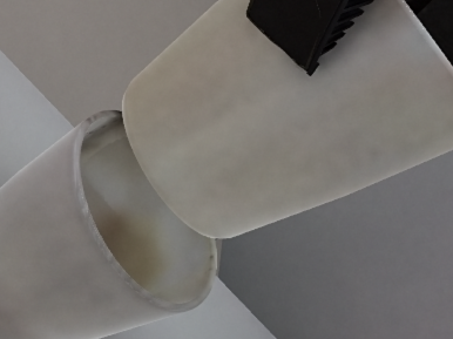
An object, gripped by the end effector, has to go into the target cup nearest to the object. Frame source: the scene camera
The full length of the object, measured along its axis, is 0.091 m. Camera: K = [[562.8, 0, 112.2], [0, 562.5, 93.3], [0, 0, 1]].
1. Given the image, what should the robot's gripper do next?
Swing the object's tail end 2° down in the image and 3° toward the camera, pivoting on its leading end. Shift the object 10 mm down in the image and 2 mm toward the camera. Then slide it straight in.

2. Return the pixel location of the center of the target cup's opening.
(152, 201)

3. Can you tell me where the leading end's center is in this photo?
(177, 158)

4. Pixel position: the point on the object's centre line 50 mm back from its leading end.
(293, 87)

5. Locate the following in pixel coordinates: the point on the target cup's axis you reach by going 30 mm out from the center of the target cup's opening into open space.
(216, 168)

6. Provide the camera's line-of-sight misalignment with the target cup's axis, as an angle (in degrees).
59°

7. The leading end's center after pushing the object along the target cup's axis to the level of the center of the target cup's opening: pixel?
(143, 177)
